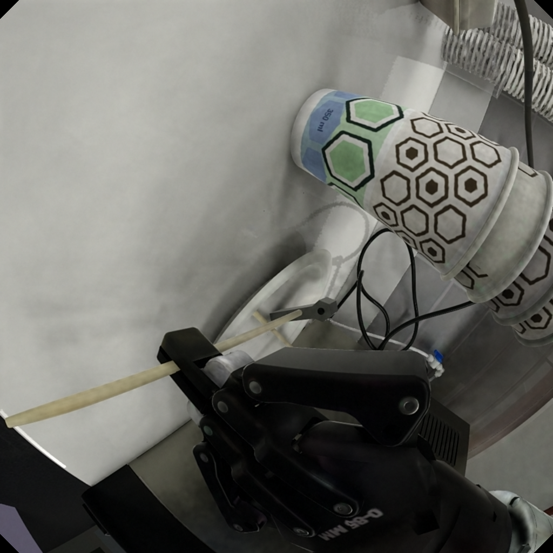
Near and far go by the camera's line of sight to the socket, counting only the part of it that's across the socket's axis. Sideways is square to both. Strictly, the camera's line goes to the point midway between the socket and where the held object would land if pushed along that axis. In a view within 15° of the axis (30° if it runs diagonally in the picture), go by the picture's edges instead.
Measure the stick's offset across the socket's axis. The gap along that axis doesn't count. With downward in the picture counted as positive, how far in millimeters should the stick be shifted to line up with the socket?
+7.9 mm

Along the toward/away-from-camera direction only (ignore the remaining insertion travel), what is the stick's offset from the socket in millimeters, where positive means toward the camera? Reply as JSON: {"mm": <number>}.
{"mm": -8.9}
